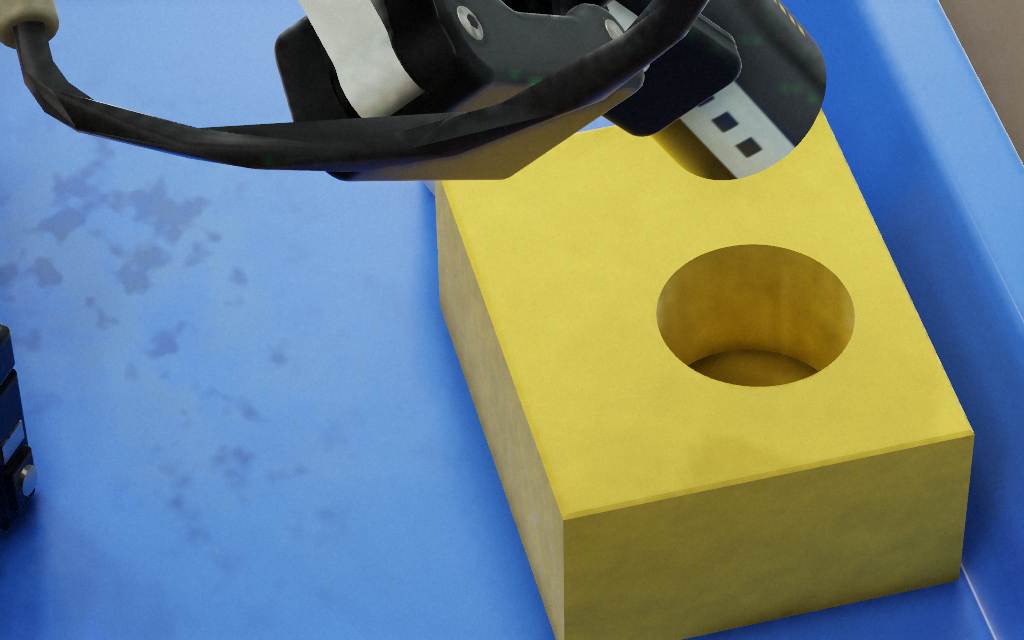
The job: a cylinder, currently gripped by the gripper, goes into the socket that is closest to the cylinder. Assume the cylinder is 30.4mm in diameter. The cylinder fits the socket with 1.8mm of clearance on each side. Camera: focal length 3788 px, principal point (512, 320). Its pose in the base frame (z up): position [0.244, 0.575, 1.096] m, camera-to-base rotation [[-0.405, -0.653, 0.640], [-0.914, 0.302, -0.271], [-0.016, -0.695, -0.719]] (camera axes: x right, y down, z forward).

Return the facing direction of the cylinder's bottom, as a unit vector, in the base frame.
[0.03, -0.52, -0.86]
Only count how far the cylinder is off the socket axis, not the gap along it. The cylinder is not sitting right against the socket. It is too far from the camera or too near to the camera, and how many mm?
Too far from the camera, by 9.9 mm.
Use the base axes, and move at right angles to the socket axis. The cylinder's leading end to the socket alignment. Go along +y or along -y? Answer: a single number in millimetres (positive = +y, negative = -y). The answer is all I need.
1.8
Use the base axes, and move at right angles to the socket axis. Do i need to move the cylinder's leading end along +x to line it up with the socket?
no
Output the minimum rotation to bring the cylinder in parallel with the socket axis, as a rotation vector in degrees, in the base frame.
[31, 2, 0]
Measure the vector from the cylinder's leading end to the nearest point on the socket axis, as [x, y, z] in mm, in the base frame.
[-10.3, 1.8, 0.0]
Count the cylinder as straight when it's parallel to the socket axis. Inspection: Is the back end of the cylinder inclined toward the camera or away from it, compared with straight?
The back end is inclined 17.6° toward the camera.
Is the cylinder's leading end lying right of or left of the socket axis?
left
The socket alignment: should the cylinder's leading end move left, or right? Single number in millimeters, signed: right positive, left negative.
3.3
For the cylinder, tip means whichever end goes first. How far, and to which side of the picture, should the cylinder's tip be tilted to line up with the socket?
26.1° to the left
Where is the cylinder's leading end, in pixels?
(744, 100)
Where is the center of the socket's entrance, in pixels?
(755, 314)
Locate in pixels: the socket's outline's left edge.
(656, 310)
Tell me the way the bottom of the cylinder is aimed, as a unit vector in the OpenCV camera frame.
[0.47, 0.42, 0.78]
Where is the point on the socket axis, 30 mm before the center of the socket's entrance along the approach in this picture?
(761, 188)
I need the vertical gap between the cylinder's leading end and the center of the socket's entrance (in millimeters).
40.4 mm
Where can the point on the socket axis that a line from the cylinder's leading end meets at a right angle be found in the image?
(763, 142)
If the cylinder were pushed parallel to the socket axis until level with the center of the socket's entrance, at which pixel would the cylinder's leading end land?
(738, 272)
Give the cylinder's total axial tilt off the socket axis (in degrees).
31.2 degrees
